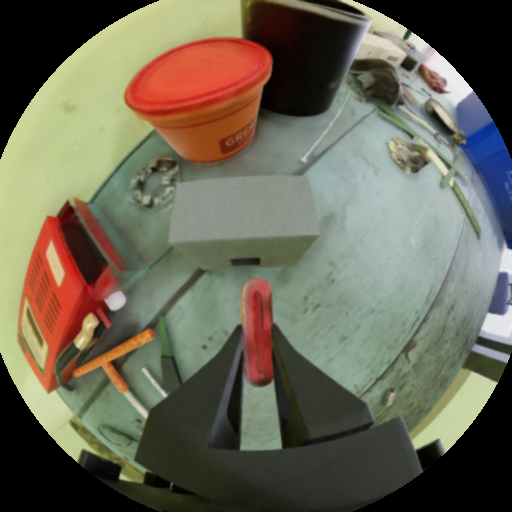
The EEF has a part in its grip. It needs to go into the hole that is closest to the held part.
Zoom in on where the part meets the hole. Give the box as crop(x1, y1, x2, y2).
crop(160, 190, 340, 370)
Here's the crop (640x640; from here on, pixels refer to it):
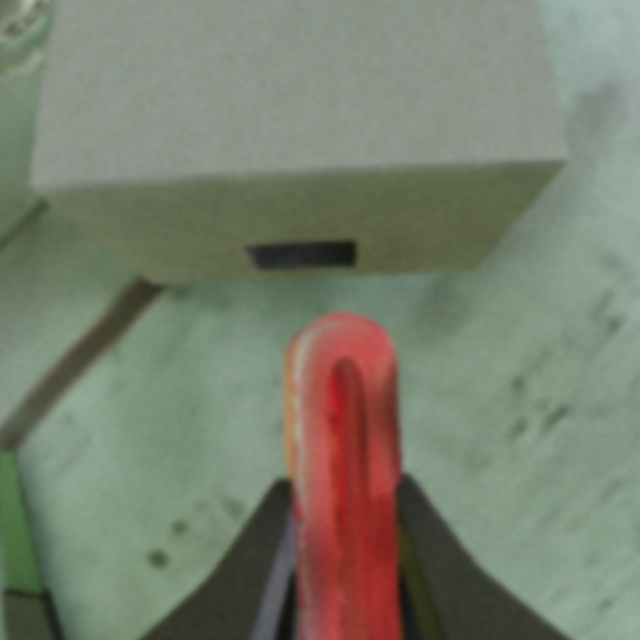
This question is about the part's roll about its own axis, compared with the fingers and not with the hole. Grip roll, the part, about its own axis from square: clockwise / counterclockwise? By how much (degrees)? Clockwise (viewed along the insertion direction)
9° clockwise
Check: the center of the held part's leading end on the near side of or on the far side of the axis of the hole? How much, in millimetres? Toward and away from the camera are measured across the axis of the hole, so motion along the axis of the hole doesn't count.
Unclear from this view: probably between 6 mm to the near side and 5 mm to the far side. I'd look again from closer, or from another side.
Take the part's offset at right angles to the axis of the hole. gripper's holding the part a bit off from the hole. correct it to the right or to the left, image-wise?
to the left
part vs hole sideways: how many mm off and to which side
5 mm, right
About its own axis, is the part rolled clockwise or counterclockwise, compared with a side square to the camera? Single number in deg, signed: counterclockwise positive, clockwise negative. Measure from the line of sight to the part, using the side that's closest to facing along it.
-9
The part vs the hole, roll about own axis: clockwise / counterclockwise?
clockwise
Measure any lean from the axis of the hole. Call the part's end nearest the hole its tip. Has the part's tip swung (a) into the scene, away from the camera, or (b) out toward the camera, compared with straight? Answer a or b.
b
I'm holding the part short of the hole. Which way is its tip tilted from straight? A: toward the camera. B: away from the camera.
A
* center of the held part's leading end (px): (335, 316)
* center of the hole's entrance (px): (304, 256)
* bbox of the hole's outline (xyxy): [243, 239, 359, 270]
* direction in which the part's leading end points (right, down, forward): [-0.04, -0.98, 0.19]
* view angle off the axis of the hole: 76°
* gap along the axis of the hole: 10 mm
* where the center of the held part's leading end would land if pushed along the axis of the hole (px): (332, 257)
